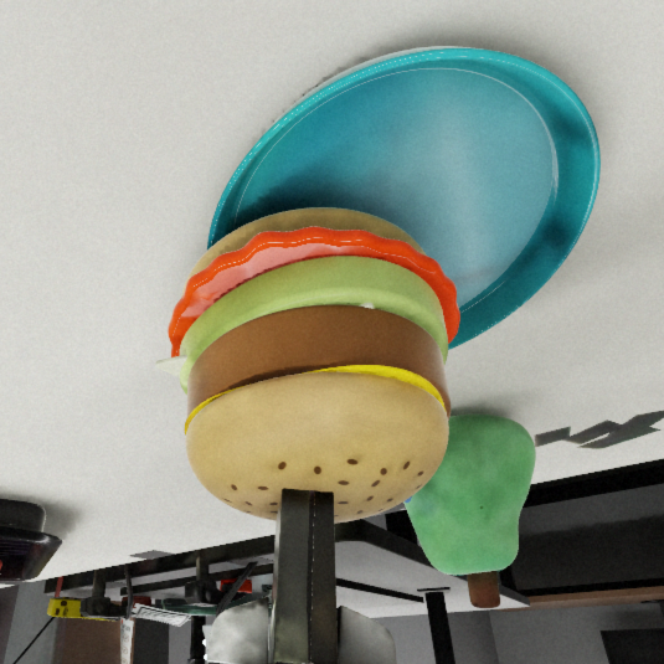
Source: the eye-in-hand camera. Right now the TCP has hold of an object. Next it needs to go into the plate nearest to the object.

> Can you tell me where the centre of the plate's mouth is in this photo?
(385, 271)
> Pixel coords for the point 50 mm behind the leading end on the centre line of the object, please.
(313, 468)
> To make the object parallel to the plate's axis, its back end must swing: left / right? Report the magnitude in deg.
Right, 0.7°
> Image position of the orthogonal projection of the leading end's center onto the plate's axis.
(387, 283)
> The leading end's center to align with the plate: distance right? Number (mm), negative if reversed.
24.4
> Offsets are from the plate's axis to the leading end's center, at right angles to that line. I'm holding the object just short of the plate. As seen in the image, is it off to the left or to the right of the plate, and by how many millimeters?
To the left, 24.4 mm
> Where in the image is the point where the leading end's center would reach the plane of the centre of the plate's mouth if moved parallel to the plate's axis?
(300, 294)
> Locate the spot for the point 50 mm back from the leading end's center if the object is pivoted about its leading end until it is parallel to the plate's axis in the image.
(314, 465)
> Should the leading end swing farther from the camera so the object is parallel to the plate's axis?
Yes
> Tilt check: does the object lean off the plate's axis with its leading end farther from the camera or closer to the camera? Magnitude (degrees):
Closer, 3.0°
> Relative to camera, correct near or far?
Near
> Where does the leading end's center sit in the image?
(301, 306)
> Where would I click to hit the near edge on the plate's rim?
(385, 70)
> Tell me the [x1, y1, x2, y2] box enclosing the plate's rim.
[212, 60, 592, 369]
